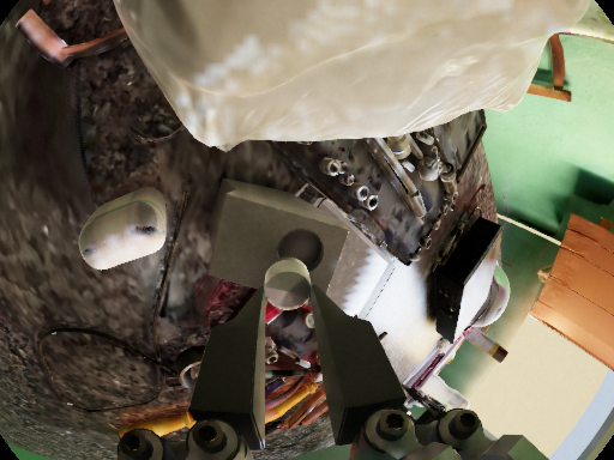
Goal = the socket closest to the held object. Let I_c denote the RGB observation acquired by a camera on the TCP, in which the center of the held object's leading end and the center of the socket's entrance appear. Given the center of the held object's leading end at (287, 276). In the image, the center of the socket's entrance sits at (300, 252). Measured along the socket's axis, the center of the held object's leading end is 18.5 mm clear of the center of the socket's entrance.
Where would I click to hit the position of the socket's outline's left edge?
(276, 254)
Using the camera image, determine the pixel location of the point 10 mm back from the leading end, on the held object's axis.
(287, 288)
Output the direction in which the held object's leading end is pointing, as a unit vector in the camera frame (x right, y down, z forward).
[-0.10, -0.30, 0.95]
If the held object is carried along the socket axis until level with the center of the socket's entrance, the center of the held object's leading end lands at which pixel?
(286, 261)
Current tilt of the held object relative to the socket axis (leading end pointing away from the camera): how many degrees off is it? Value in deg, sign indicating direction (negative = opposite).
-4
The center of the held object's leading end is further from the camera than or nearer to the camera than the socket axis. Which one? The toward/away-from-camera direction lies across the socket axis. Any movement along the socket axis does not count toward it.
Further
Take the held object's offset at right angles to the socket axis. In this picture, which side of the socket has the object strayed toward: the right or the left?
It has strayed toward the left.
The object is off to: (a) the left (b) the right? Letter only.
a
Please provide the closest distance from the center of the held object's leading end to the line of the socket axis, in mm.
8.2 mm
